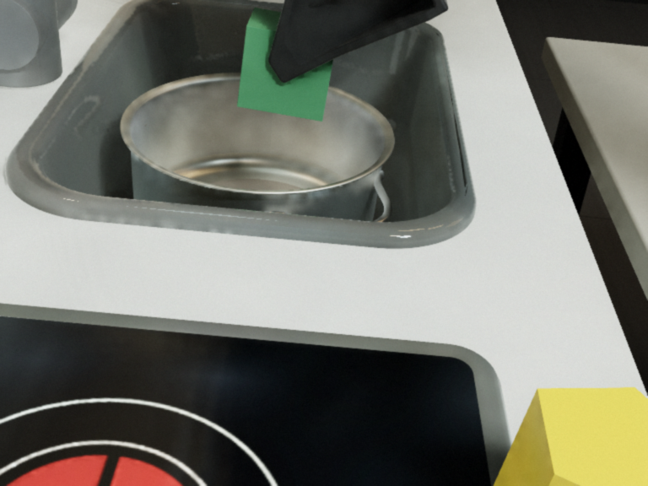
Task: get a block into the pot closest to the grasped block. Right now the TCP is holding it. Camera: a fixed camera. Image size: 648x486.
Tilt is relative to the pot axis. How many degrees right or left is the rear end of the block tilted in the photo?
4° right.

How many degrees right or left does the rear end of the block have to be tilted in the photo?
4° left.

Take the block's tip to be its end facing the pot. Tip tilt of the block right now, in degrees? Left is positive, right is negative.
+4°

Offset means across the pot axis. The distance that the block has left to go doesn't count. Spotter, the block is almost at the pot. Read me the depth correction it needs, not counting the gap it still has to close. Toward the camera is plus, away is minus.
+10.5 mm

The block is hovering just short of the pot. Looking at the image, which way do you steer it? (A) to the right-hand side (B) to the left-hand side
B
